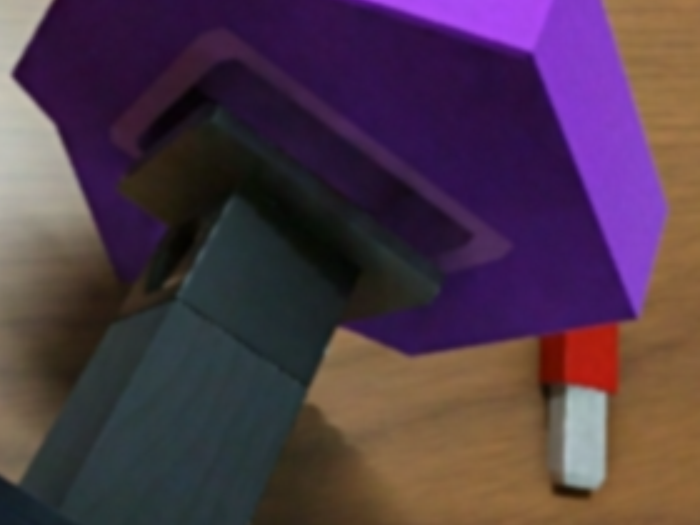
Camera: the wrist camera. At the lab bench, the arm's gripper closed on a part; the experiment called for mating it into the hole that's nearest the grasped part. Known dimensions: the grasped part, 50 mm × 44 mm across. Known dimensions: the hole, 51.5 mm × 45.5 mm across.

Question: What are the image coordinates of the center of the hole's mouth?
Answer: (289, 187)

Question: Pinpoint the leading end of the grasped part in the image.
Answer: (275, 216)

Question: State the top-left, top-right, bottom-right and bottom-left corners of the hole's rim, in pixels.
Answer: (130, 143), (228, 51), (482, 240), (335, 287)

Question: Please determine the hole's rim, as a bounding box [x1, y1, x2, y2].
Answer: [130, 51, 482, 287]

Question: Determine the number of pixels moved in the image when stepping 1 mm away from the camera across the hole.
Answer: 2.7

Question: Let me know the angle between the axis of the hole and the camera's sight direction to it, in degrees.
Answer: 62 degrees

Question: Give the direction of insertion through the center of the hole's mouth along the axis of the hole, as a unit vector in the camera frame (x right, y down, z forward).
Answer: [0.45, -0.77, 0.46]

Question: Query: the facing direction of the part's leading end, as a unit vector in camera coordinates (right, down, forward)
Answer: [0.45, -0.77, 0.46]

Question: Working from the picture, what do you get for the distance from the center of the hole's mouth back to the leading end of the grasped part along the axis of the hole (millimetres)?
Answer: 4 mm

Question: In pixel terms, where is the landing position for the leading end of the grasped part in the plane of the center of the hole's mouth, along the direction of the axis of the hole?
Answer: (284, 199)

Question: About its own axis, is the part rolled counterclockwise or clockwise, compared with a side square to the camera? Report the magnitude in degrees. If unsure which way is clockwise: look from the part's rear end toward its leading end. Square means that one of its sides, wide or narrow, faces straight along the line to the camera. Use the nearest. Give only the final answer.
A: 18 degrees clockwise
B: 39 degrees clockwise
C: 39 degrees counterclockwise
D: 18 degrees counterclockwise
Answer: A

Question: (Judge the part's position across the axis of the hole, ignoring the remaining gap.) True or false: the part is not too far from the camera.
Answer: False

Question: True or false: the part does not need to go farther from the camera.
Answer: True

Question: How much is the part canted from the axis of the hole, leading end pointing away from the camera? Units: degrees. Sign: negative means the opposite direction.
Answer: 0
